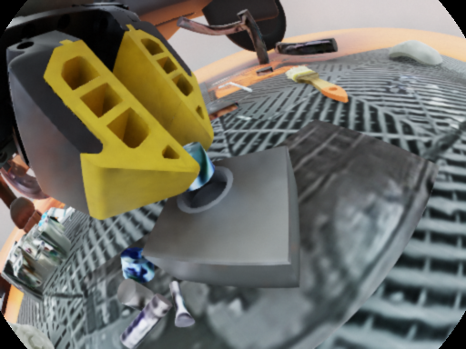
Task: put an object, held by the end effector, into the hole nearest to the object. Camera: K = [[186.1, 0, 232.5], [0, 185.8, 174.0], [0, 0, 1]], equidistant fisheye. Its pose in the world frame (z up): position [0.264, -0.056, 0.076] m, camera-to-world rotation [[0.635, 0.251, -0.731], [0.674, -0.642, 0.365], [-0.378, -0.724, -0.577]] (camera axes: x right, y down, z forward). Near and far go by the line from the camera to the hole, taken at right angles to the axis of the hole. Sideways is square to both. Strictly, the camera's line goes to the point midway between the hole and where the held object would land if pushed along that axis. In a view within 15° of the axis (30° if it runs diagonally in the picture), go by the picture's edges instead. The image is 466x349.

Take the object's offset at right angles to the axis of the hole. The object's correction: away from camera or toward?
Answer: Toward the camera.

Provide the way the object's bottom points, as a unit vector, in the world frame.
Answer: [0.07, 0.00, -1.00]

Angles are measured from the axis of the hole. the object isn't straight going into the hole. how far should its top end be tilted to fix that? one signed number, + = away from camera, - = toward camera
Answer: -3.9°

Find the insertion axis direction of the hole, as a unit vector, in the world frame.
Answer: [0.00, 0.00, -1.00]

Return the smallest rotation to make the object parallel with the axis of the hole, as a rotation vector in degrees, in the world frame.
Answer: [0, 4, 0]

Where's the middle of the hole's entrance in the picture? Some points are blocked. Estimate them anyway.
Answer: [203, 187]

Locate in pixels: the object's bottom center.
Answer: [197, 178]

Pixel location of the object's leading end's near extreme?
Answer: [203, 186]

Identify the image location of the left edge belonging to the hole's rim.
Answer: [182, 202]

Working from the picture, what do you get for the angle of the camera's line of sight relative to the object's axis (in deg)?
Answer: 63.3 degrees

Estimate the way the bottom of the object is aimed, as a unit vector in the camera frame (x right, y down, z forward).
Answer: [0.42, 0.74, 0.52]

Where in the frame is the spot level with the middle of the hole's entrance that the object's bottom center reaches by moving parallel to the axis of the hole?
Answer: [202, 185]
